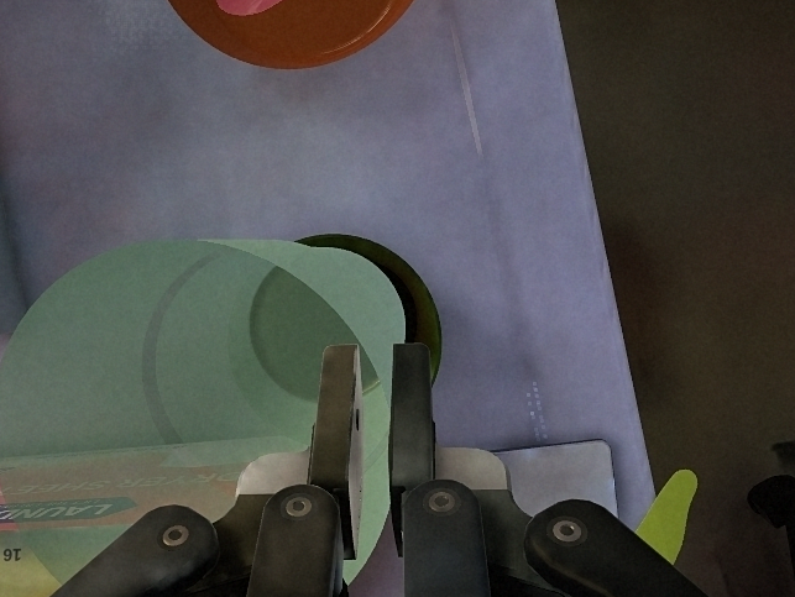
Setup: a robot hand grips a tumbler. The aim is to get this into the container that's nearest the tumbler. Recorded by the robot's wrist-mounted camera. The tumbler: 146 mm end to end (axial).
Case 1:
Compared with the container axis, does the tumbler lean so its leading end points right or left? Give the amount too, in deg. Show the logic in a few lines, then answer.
Leading end at (327, 326)
50 mm back along its center line: (295, 353)
If it were straight, that would be at (309, 340)
The difference has a component of 13.5 px left
At about 3.48 px/mm, that's 13.5 / 3.48 = 3.9 mm
Its rear end leans asin(3.9 / 50) = 4° that way, so its leading end points right
Final answer: Right, 4°
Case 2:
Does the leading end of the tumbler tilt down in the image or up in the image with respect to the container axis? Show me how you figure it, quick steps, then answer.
Leading end at (327, 326)
50 mm back along its center line: (295, 353)
If it were straight, that would be at (309, 340)
The difference has a component of 14.1 px down in the image
At about 3.49 px/mm, that's 14.1 / 3.49 = 4.0 mm
Its rear end leans asin(4.0 / 50) = 5° that way, so its leading end points up in the image
Final answer: Up
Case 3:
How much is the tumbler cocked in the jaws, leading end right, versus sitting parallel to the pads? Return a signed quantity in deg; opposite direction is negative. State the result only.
5
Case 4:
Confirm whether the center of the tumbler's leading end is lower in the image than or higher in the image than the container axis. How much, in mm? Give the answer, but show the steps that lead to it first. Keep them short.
Leading end at (327, 326), container at (333, 343)
Gap along the axis ≈ 18.7 mm
Pushed straight in, it lands at (333, 321)
Its miss has a component of 21.1 px up in the image
Scale that way ≈ 2.78 px/mm
Offset = 21.1 / 2.78 = 7.6 mm
Final answer: Higher, 7.6 mm
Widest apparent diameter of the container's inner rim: 209 px
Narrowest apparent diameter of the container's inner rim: 204 px
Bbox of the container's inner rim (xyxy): [231, 237, 438, 444]
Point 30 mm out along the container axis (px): (324, 351)
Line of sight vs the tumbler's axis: 14°
